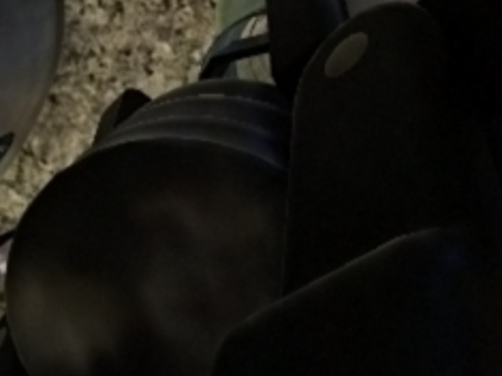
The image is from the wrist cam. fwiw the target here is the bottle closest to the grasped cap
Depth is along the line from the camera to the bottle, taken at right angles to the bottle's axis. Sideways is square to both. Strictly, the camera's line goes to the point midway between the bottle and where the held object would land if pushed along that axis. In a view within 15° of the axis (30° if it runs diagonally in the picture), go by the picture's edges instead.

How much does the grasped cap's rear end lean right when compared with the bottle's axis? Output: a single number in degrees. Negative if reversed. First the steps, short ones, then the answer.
Leading end at (240, 219)
10 mm back along its center line: (213, 274)
If it were straight, that would be at (213, 271)
The difference has a component of 1.5 px right
At about 11.89 px/mm, that's 1.5 / 11.89 = 0.1 mm
Its rear end leans asin(0.1 / 10) = 1° that way, so its leading end points left
So: 1

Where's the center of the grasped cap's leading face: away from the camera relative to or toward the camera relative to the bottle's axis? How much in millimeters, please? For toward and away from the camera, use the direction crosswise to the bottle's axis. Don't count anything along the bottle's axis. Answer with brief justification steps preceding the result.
Leading end at (240, 219), bottle at (260, 122)
Gap along the axis ≈ 32.5 mm
Pushed straight on, it lands at (289, 123)
Its miss has a component of 13.9 px toward the camera
Scale that way ≈ 6.26 px/mm
Offset = 13.9 / 6.26 = 2.2 mm
So: 2.2 mm toward

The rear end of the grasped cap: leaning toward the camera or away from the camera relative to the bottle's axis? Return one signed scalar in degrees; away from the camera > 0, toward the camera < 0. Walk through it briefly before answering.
Leading end at (240, 219)
10 mm back along its center line: (213, 274)
If it were straight, that would be at (213, 271)
The difference has a component of 1.7 px away from the camera
At about 10.15 px/mm, that's 1.7 / 10.15 = 0.2 mm
Its rear end leans asin(0.2 / 10) = 1° that way, so its leading end points toward the camera
So: 1

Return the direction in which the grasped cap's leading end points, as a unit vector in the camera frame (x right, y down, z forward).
[0.20, -0.27, 0.94]

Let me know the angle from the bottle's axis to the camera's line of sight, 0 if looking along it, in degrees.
21

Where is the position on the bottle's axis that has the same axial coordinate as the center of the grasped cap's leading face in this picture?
(197, 216)
